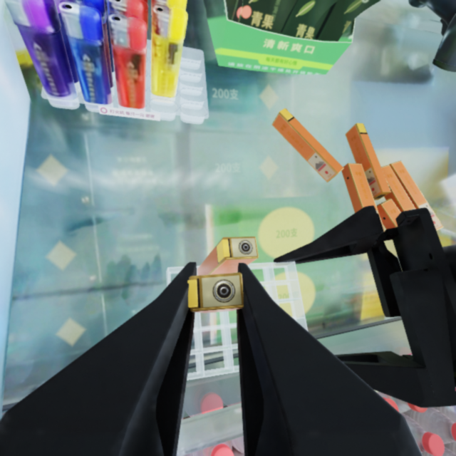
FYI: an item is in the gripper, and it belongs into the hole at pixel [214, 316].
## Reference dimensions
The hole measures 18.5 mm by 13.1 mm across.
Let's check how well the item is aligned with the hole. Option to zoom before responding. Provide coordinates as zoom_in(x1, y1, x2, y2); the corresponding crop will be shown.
zoom_in(180, 250, 300, 370)
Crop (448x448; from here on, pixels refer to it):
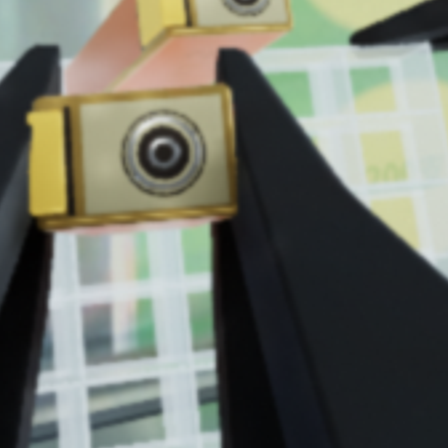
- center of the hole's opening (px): (127, 249)
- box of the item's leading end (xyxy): [83, 155, 197, 236]
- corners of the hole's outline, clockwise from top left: (74, 216), (173, 207), (181, 282), (79, 293)
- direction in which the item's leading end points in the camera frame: [-0.03, 0.30, 0.95]
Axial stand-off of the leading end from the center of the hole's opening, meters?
Hard to tell from nearly end-on: about 0.021 to 0.042 m. A look from the side would settle it.
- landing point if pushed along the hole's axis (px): (107, 210)
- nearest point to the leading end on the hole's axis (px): (163, 239)
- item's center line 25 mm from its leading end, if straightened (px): (183, 175)
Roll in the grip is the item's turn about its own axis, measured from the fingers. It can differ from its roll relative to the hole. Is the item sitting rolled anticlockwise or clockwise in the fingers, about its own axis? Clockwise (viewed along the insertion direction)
anticlockwise
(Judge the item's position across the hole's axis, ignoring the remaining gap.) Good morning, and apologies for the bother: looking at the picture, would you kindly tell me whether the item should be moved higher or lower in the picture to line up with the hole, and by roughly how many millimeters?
Lower, by 7 mm
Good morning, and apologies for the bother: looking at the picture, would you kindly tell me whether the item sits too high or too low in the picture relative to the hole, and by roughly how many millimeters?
Too high, by 7 mm
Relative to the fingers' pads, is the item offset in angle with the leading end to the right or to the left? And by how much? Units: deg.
0°
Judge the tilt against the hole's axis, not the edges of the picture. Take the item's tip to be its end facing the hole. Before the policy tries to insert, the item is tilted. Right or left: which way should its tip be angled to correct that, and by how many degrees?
Left, 14 degrees
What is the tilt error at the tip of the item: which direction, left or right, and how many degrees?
Right, 14°
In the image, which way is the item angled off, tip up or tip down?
Tip up
